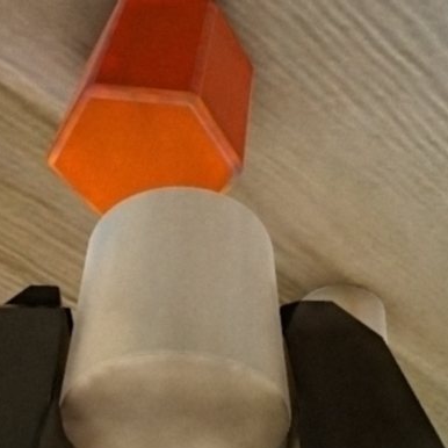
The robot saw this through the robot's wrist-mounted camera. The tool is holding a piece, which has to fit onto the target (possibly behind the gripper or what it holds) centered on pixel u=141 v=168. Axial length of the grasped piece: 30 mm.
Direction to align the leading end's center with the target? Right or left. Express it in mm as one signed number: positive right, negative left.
-10.4

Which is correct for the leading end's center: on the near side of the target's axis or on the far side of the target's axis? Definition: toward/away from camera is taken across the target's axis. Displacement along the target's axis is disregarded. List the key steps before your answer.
Leading end at (179, 257), target at (141, 168)
Gap along the axis ≈ 36.2 mm
Pushed straight on, it lands at (204, 120)
Its miss has a component of 61.1 px to the near side
Scale that way ≈ 3.86 px/mm
Offset = 61.1 / 3.86 = 15.8 mm
Final answer: Near side

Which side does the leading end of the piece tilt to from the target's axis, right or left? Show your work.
Leading end at (179, 257)
20 mm back along its center line: (178, 360)
If it were straight, that would be at (160, 365)
The difference has a component of 15.4 px right
At about 7.36 px/mm, that's 15.4 / 7.36 = 2.1 mm
Its rear end leans asin(2.1 / 20) = 6° that way, so its leading end points left
Final answer: Left

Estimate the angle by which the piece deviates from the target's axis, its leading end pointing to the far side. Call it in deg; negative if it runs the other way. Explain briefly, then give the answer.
Leading end at (179, 257)
20 mm back along its center line: (178, 360)
If it were straight, that would be at (160, 365)
The difference has a component of 7.6 px to the near side
At about 4.0 px/mm, that's 7.6 / 4.0 = 1.9 mm
Its rear end leans asin(1.9 / 20) = 5° that way, so its leading end points to the far side
Final answer: +5

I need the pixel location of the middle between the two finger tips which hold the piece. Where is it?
(177, 347)

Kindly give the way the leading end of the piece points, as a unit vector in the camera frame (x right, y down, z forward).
[0.04, -0.69, 0.73]

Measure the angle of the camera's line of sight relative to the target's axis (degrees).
42
